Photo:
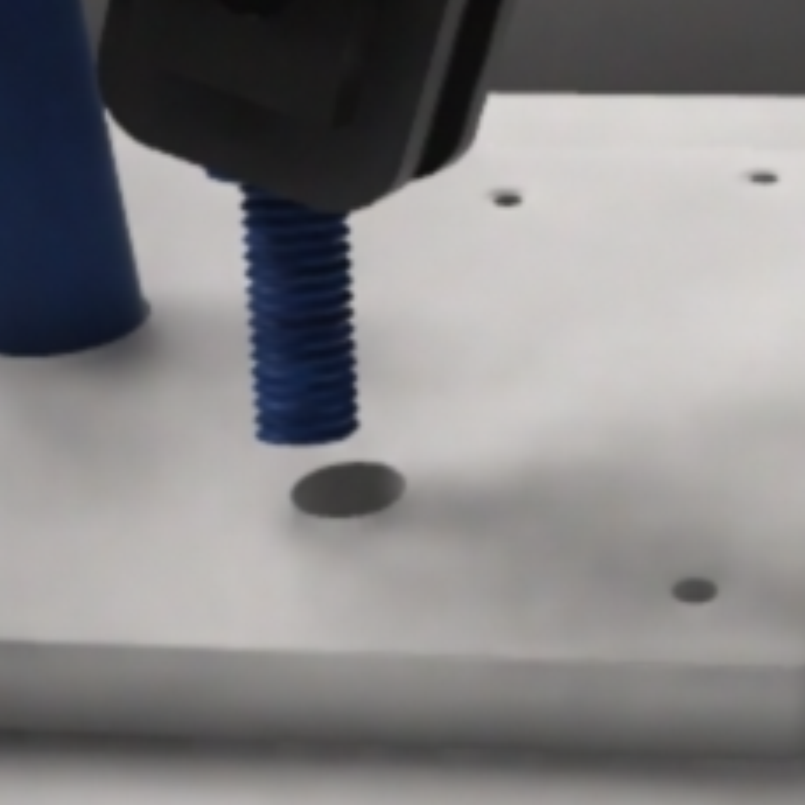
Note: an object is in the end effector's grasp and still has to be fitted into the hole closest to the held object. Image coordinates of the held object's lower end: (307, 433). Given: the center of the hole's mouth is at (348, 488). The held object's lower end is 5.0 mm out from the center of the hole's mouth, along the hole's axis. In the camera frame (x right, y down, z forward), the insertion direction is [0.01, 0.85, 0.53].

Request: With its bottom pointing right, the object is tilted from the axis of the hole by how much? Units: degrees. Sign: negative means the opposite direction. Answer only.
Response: -5
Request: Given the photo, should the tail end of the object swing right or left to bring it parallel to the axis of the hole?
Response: left
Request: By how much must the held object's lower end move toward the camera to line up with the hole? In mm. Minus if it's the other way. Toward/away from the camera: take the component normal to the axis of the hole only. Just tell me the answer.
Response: 1
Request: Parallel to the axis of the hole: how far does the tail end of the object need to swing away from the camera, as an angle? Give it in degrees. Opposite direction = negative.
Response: -12
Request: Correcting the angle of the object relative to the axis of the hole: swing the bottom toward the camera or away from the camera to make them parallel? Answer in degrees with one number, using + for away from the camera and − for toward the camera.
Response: 12
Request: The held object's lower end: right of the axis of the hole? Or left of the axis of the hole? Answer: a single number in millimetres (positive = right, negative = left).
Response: -3
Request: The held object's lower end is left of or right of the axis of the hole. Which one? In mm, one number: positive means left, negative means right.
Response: 3
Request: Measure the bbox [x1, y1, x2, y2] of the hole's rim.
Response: [292, 461, 404, 516]
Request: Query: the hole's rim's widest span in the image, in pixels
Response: 112
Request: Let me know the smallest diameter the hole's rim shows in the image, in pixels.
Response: 53
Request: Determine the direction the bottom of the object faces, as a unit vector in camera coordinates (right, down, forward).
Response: [-0.02, 0.94, 0.33]
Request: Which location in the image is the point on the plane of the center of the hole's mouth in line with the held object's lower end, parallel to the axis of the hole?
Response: (316, 488)
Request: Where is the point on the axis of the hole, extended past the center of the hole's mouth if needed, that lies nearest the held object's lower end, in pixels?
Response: (341, 433)
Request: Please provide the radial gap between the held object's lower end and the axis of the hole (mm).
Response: 3
